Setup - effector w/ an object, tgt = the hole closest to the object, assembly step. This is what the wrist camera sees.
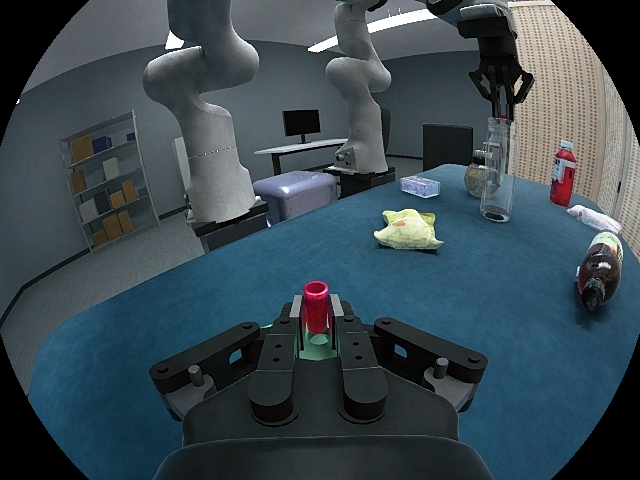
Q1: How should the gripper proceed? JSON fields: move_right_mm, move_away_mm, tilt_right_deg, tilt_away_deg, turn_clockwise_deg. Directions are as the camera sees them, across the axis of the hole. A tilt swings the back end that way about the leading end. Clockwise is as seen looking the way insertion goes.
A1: {"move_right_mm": 1.0, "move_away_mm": 4.1, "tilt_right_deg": -5, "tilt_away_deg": -4, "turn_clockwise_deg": 0}

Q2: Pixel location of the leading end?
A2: (317, 327)

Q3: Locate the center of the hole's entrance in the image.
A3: (319, 334)

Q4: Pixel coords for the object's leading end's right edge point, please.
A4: (327, 326)

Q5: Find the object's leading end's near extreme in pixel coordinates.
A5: (318, 334)

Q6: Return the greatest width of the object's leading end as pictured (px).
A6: 20

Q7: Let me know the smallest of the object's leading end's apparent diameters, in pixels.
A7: 14

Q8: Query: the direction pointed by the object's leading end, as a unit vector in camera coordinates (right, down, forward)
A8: [0.02, 0.92, 0.38]

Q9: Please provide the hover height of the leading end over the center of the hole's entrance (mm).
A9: 13.9

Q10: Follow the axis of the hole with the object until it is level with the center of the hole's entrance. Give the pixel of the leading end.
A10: (319, 338)

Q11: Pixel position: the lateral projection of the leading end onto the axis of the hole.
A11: (317, 323)
